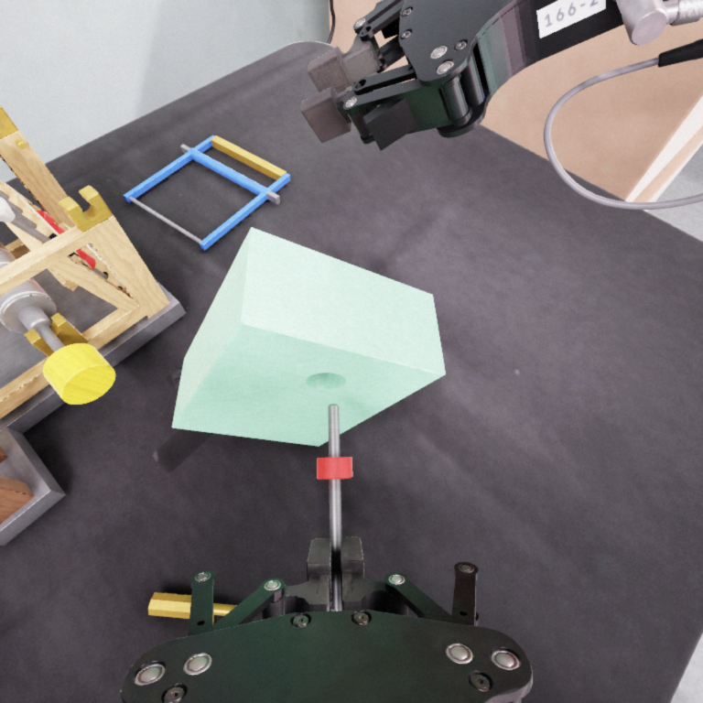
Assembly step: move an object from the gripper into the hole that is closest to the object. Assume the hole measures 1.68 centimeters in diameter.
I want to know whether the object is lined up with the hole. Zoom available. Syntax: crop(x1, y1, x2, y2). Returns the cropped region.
crop(220, 330, 420, 530)
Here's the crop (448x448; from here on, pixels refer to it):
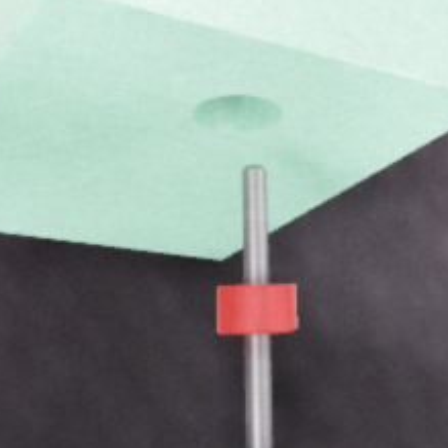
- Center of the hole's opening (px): [237, 114]
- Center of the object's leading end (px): [254, 165]
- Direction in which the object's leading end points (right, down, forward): [-0.03, -0.97, 0.25]
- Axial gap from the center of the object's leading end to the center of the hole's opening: 10.7 mm
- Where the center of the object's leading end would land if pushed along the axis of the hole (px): [253, 112]

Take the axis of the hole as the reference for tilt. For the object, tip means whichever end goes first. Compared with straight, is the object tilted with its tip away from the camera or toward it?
It's tilted with its tip toward the camera.

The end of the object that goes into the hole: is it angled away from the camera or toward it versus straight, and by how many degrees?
Toward the camera, 14°
